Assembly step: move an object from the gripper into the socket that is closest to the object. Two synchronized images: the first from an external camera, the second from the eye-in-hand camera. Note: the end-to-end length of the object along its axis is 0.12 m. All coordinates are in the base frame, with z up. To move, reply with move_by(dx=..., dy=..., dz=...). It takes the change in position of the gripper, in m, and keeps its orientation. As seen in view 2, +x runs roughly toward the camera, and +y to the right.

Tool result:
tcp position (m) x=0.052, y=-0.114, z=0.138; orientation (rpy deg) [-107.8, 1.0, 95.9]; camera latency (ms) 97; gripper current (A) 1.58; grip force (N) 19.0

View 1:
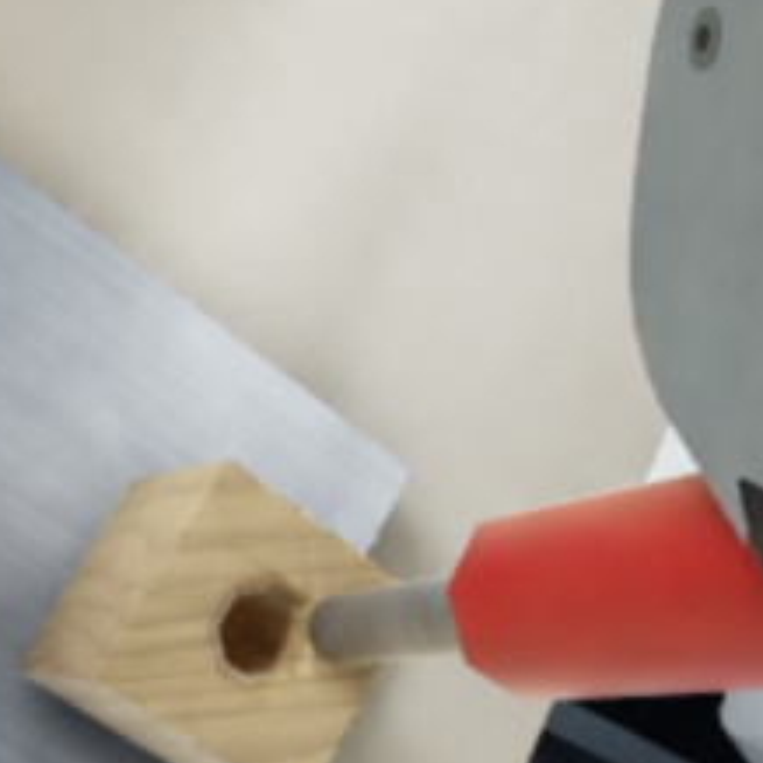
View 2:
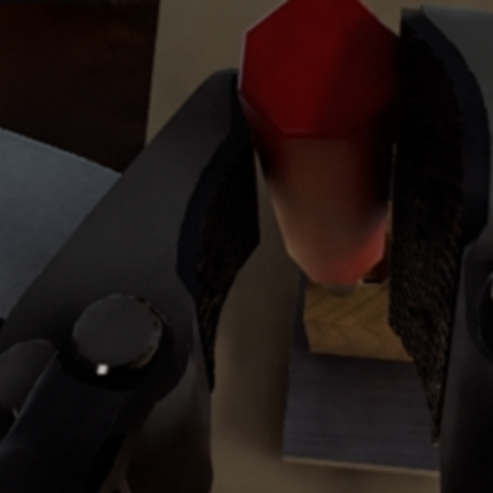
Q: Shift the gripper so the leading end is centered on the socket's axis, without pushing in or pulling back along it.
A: move_by(dx=-0.005, dy=0.007, dz=0.000)
